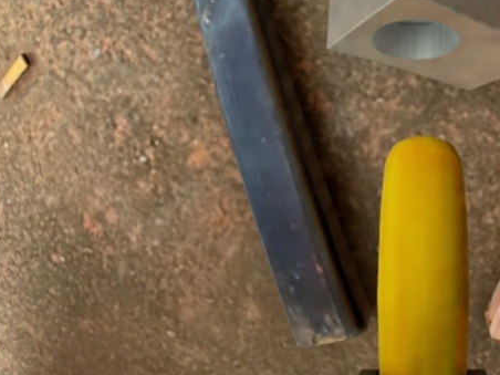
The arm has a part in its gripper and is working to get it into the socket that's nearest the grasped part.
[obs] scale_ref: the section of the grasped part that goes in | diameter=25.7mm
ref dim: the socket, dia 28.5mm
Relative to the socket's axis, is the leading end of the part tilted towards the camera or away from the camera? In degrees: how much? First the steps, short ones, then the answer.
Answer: If it were straight, the part would be seen about 74° from end-on
It's seen about 65° from end-on
Its tail end leans 74 - 65 = 9° towards the camera, so its leading end points away from the camera
So: Away, 9 degrees

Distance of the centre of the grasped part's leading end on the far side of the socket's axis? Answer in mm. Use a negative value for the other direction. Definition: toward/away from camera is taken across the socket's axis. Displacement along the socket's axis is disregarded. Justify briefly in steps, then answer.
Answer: Leading end at (423, 143), socket at (415, 40)
Gap along the axis ≈ 32.6 mm
Pushed straight in, it lands at (423, 55)
Its miss has a component of 14.5 px away from the camera
Scale that way ≈ 1.31 px/mm
Offset = 14.5 / 1.31 = 11.1 mm
So: 11.1

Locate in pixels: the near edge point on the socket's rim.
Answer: (415, 19)

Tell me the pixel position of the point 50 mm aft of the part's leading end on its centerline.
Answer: (423, 295)

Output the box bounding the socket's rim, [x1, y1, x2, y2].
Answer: [371, 19, 460, 59]

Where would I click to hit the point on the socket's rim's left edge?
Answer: (371, 41)

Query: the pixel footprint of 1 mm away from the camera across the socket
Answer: 1.4

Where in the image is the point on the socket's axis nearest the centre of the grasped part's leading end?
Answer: (416, 134)
